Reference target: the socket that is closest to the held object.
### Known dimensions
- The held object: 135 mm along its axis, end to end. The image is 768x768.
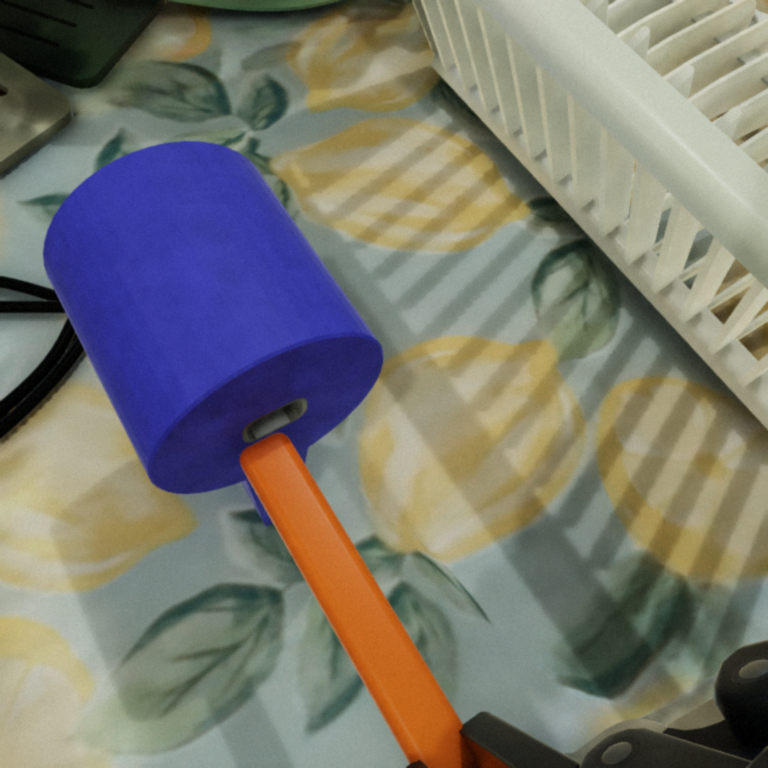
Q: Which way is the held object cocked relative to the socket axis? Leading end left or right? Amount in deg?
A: 0 degrees

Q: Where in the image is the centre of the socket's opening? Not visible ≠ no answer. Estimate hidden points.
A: [275, 420]

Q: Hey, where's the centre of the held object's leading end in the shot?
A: [260, 443]

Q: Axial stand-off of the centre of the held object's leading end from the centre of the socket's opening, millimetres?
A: 3.0 mm

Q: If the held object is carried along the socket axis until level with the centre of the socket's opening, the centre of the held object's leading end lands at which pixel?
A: [253, 431]
